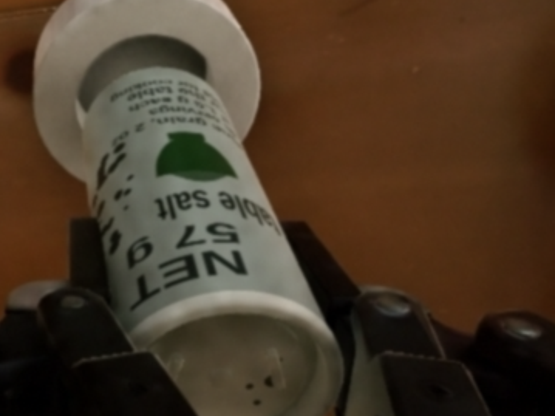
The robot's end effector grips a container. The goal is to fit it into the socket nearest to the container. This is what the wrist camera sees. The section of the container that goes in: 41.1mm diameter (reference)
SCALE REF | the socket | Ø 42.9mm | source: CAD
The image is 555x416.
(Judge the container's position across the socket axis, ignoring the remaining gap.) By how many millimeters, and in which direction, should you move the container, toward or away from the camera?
1.8 mm toward the camera
